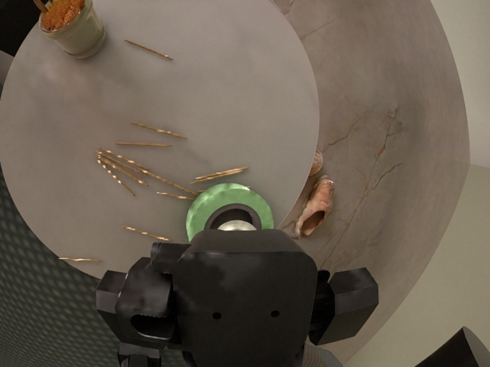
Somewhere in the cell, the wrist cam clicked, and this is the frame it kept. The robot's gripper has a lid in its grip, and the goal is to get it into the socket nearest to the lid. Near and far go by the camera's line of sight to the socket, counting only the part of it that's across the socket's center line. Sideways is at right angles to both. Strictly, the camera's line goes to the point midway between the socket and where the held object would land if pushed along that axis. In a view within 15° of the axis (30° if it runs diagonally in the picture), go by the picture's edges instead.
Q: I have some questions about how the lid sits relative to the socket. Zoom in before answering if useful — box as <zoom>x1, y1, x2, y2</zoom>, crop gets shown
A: <zoom>190, 180, 290, 280</zoom>
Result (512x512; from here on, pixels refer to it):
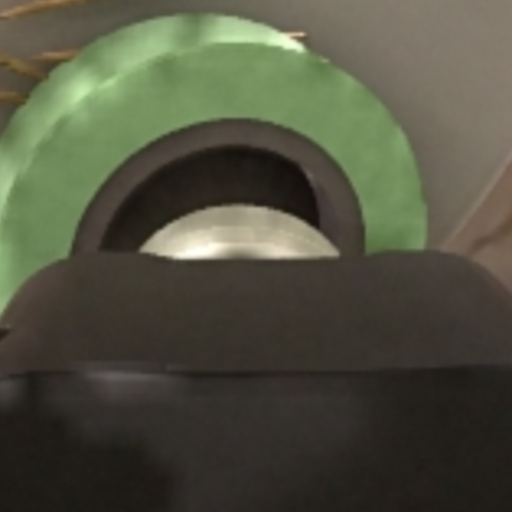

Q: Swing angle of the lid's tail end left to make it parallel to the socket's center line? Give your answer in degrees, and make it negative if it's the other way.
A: -15

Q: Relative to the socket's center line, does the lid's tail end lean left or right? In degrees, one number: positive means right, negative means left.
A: -15

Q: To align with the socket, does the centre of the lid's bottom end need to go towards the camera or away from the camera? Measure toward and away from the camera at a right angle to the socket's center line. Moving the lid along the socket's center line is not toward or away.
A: towards

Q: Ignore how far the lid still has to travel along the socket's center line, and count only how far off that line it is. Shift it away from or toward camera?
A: Toward

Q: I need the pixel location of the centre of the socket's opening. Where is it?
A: [222, 267]

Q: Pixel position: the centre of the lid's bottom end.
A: [237, 313]

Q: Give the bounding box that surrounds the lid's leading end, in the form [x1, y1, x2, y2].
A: [117, 204, 356, 411]

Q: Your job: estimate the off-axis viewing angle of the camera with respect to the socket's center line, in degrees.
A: 31°

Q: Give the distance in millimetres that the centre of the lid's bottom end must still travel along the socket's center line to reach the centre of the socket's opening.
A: 10.2 mm

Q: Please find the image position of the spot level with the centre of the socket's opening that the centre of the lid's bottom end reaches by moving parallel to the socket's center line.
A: [222, 291]
